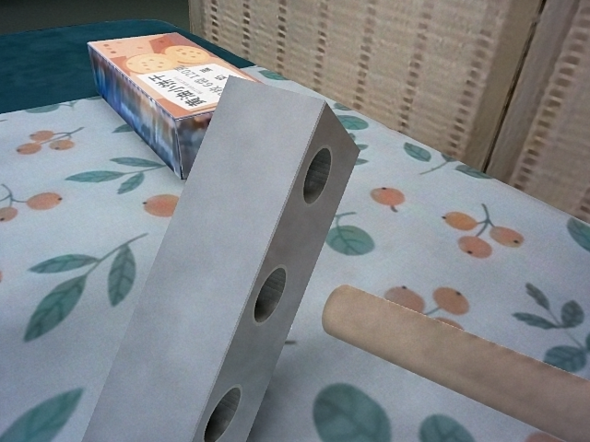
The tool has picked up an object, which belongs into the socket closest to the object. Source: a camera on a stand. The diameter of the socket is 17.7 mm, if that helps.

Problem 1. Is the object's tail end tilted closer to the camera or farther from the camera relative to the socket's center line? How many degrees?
1 degree closer
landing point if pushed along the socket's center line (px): (285, 286)
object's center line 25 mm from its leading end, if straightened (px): (404, 339)
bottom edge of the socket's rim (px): (258, 322)
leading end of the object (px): (326, 304)
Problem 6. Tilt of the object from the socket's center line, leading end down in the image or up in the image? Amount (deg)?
1 degree down
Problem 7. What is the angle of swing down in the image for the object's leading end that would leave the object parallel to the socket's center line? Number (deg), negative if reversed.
-1
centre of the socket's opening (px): (270, 295)
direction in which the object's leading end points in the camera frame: [-0.87, -0.31, 0.38]
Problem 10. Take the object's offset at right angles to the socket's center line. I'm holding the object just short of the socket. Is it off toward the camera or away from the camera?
It's off away from the camera.
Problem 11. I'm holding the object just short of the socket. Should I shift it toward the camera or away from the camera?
I should shift it toward the camera.
